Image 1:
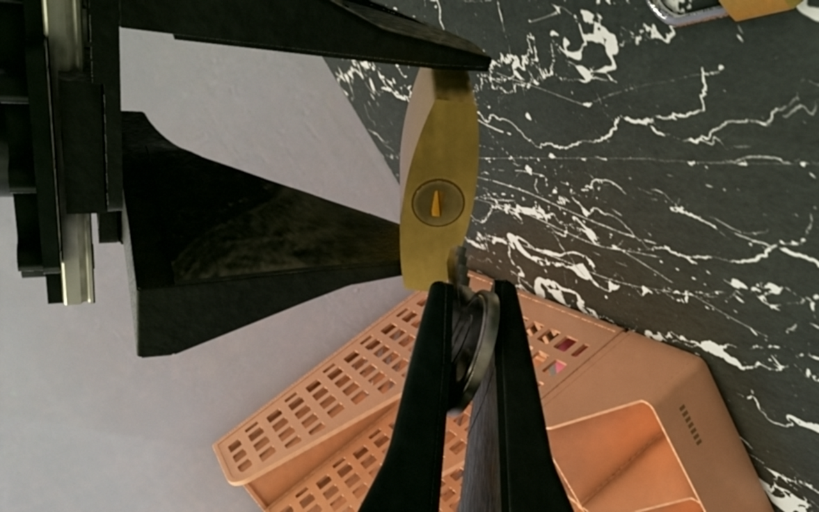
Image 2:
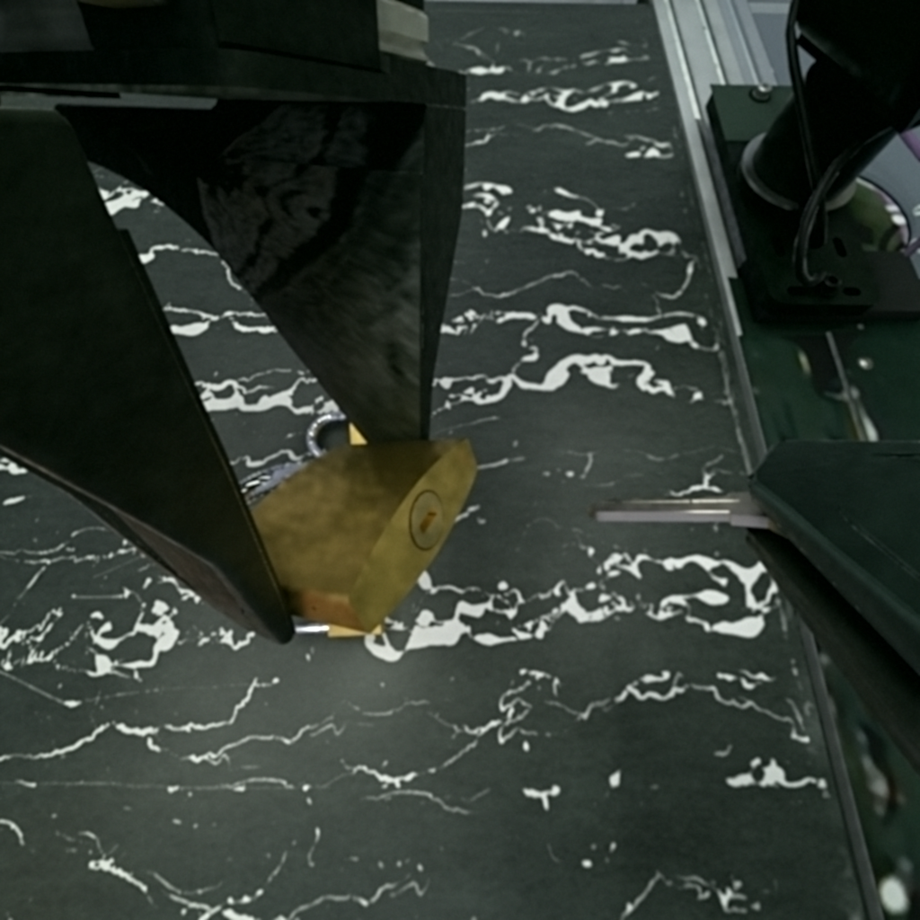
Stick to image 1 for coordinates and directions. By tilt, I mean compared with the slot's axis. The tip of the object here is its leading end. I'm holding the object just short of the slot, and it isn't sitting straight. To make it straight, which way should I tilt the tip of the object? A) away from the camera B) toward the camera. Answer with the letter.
B

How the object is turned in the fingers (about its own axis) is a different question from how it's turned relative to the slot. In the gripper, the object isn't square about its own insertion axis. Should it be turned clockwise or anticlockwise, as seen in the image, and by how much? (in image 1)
anticlockwise, 12°

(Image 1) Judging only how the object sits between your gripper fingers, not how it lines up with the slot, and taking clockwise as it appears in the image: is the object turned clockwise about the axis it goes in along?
Yes

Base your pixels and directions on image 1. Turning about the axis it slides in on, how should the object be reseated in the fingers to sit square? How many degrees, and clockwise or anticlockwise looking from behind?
12 degrees anticlockwise

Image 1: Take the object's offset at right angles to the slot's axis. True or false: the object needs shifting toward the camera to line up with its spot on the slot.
False

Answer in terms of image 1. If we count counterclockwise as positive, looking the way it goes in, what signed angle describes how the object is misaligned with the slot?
-11°

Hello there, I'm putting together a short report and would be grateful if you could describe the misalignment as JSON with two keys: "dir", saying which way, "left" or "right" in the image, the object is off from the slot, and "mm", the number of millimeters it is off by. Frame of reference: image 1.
{"dir": "right", "mm": 2.1}

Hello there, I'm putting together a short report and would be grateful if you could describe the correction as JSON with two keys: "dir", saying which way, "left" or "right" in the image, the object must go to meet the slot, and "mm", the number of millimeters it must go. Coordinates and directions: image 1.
{"dir": "left", "mm": 2.1}

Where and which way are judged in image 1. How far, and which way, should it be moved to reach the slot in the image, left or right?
2.1 mm left
